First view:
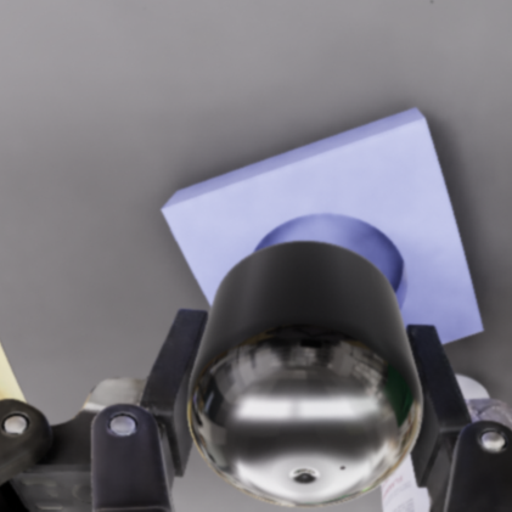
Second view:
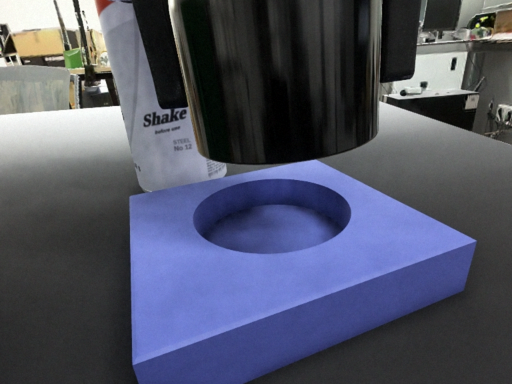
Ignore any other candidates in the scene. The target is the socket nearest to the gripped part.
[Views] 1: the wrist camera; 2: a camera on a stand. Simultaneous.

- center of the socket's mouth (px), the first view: [326, 287]
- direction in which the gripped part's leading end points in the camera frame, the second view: [0.13, 0.90, 0.41]
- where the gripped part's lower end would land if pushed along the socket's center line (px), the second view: [286, 213]
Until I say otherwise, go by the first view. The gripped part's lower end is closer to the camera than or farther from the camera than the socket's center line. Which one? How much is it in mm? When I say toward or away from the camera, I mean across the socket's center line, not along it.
4.3 mm closer
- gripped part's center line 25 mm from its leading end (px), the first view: [304, 383]
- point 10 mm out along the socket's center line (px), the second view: [269, 181]
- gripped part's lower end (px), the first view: [305, 323]
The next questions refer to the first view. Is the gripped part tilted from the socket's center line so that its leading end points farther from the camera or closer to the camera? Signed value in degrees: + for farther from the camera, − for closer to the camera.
0
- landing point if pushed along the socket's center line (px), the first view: [310, 275]
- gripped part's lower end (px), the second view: [284, 134]
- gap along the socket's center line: 26.8 mm
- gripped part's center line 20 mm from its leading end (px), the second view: [278, 63]
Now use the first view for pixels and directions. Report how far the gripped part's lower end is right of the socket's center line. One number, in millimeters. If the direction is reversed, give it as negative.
-5.5
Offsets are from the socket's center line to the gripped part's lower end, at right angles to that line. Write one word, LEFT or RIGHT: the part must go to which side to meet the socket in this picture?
RIGHT
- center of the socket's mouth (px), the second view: [270, 207]
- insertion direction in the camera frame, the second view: [0.07, 0.91, 0.41]
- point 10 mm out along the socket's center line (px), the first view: [325, 304]
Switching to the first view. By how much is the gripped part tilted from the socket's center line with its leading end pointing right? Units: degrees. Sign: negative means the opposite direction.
-3
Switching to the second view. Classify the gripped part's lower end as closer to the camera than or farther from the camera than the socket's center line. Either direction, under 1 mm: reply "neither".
closer
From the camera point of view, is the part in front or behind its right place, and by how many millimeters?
In front, 4.3 mm
